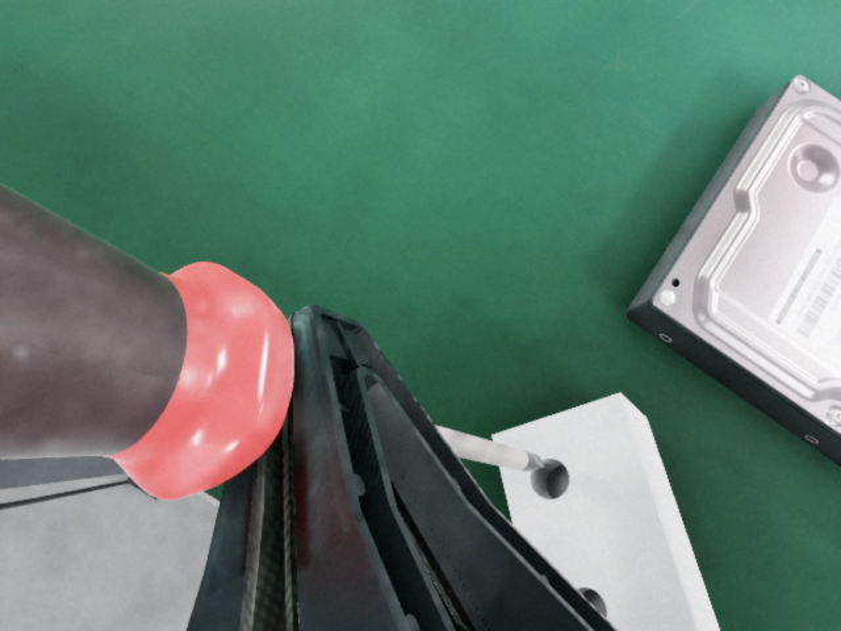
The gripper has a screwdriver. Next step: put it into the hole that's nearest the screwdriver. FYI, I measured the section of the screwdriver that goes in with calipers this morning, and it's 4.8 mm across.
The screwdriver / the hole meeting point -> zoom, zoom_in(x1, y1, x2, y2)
zoom_in(490, 410, 630, 550)
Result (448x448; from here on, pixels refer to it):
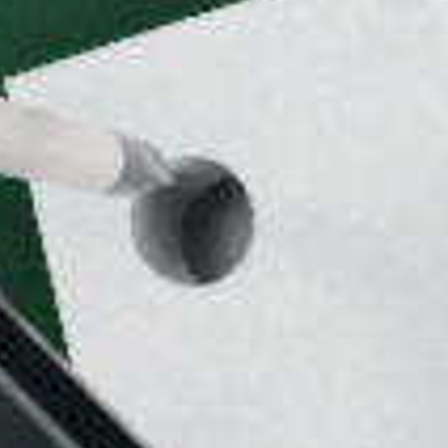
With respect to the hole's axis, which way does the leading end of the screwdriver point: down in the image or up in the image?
up
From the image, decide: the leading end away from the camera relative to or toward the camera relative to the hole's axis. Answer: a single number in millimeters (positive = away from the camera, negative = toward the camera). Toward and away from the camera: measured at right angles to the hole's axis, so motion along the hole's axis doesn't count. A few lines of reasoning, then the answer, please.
Leading end at (164,177), hole at (191,220)
Gap along the axis ≈ 16.7 mm
Pushed straight in, it lands at (230,204)
Its miss has a component of 31.7 px toward the camera
Scale that way ≈ 11.74 px/mm
Offset = 31.7 / 11.74 = 2.7 mm
So: -2.7
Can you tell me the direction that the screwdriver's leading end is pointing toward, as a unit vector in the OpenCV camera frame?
[0.51, 0.28, 0.81]
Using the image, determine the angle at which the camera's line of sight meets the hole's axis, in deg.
19
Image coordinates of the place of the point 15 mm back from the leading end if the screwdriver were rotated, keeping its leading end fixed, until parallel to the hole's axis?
(95,148)
